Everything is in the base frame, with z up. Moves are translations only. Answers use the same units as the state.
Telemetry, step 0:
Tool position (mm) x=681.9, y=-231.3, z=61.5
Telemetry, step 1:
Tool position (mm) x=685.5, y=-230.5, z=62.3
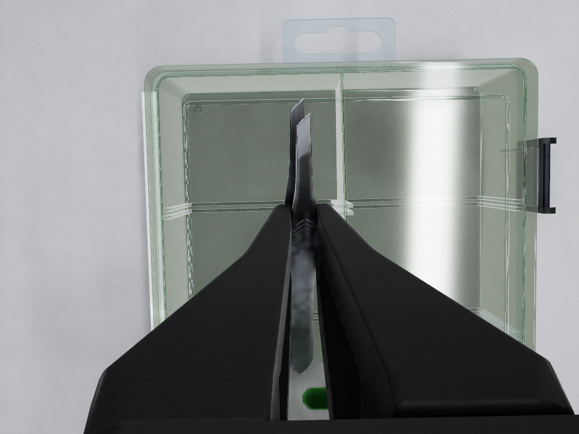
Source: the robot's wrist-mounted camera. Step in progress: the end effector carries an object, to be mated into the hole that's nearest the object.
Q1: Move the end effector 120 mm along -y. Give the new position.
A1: x=685.5, y=-350.5, z=62.3
